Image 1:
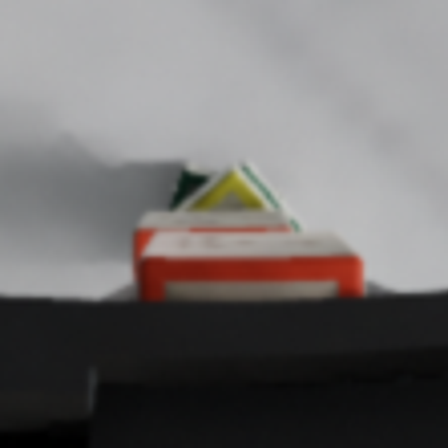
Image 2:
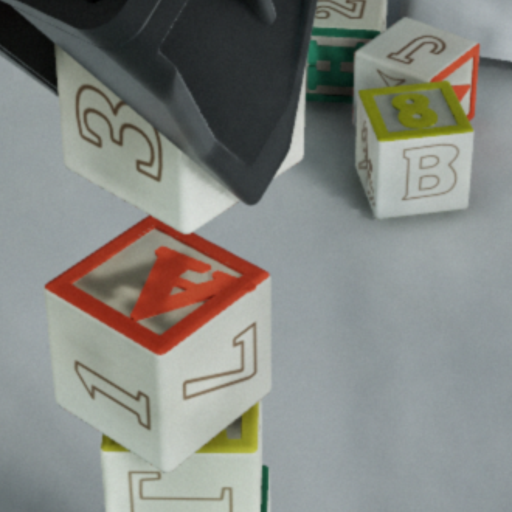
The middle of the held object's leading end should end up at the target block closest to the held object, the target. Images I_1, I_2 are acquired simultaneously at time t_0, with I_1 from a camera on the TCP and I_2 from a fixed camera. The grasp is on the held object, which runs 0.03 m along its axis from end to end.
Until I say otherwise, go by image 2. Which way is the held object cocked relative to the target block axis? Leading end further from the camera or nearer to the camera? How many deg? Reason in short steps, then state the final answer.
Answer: Leading end at (183, 164)
10 mm back along its center line: (182, 116)
If it were straight, that would be at (181, 116)
The difference has a component of 0.1 px nearer to the camera
At about 3.26 px/mm, that's 0.1 / 3.26 = 0.0 mm
Its rear end leans asin(0.0 / 10) = 0° that way
Final answer: 0°
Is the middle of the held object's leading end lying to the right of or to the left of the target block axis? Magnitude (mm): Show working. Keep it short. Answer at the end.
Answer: Leading end at (183, 164), target block at (157, 278)
Gap along the axis ≈ 26.3 mm
Pushed straight on, it lands at (189, 282)
Its miss has a component of 31.3 px to the right
Scale that way ≈ 5.49 px/mm
Offset = 31.3 / 5.49 = 5.7 mm
Final answer: 5.7 mm right
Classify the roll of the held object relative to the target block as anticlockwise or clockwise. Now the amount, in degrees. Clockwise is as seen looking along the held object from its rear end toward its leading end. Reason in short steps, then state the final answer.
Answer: Across its leading end, its midline runs from (122, 132) to (248, 199)
Matched to the target block, that would run from (122, 132) to (249, 198)
So it's rolled about 1° clockwise
Final answer: 1° clockwise
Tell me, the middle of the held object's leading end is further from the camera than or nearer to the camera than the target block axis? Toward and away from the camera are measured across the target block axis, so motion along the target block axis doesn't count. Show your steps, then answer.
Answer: Leading end at (183, 164), target block at (157, 278)
Gap along the axis ≈ 26.3 mm
Pushed straight on, it lands at (189, 282)
Its miss has a component of 6.2 px nearer to the camera
Scale that way ≈ 3.47 px/mm
Offset = 6.2 / 3.47 = 1.8 mm
Final answer: nearer
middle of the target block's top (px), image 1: (215, 305)
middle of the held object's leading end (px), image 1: (246, 320)
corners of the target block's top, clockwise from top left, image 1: (132, 226), (297, 225), (298, 380), (134, 381)
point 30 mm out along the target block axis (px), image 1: (212, 342)
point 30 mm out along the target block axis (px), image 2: (149, 142)
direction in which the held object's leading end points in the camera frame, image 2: [0.02, 0.81, 0.58]
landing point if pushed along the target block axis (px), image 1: (244, 291)
